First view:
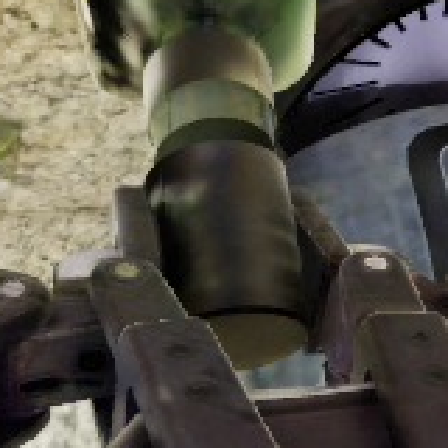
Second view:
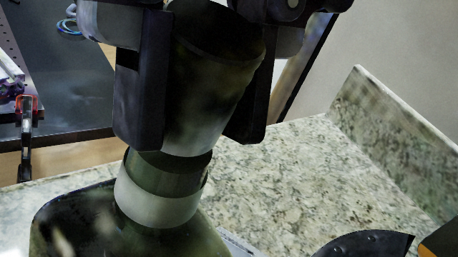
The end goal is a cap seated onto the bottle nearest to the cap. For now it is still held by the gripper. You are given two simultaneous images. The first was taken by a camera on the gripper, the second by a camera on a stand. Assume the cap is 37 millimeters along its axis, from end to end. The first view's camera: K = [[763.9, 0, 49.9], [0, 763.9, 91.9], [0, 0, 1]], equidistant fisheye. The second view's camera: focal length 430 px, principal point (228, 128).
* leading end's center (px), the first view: (214, 184)
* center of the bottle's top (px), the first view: (215, 160)
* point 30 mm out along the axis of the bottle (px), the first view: (224, 273)
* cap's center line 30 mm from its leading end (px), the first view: (228, 311)
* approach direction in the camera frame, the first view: [0.07, -0.69, 0.72]
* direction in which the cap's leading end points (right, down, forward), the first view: [0.03, -0.75, 0.67]
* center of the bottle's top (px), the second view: (173, 143)
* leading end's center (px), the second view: (175, 120)
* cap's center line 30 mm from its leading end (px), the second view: (207, 48)
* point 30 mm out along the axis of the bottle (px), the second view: (197, 72)
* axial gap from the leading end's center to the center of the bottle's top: 9 mm
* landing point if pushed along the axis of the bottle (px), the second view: (169, 139)
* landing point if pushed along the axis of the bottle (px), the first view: (211, 153)
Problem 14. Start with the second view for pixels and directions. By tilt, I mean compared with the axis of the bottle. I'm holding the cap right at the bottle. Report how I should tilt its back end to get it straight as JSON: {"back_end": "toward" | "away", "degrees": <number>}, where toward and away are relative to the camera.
{"back_end": "away", "degrees": 2}
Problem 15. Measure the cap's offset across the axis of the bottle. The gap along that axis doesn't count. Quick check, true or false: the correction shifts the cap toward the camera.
True
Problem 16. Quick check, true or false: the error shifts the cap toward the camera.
False
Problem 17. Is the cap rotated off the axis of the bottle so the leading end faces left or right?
left
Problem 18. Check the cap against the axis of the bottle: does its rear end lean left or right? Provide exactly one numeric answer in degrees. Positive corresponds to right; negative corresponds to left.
5
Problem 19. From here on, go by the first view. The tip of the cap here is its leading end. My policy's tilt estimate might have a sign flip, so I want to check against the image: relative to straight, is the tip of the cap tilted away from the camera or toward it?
The tip is tilted toward the camera.
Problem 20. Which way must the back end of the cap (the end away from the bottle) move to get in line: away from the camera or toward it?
Toward it
